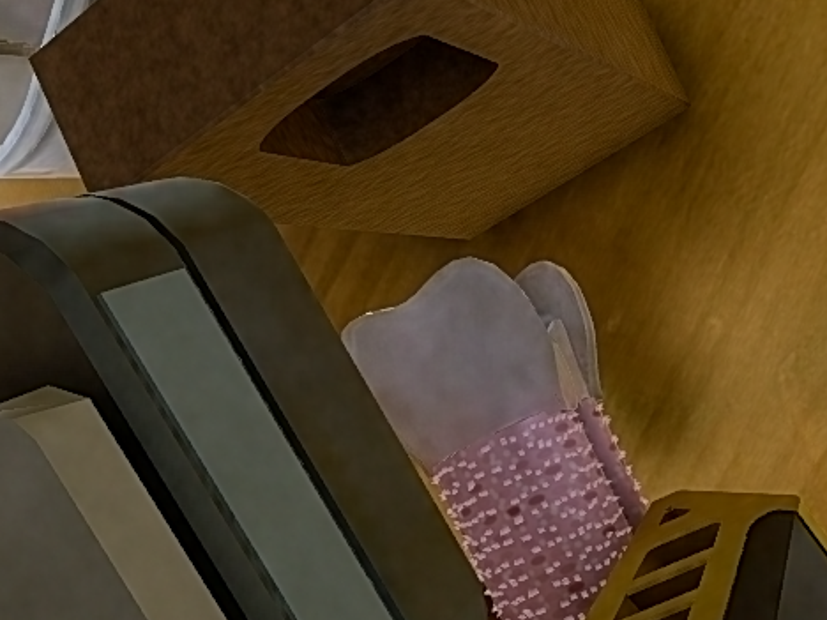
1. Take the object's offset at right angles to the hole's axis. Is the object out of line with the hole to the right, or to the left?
left
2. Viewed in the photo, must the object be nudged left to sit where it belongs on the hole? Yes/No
No
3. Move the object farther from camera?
No
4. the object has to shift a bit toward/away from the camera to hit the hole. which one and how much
toward, 2.0 mm
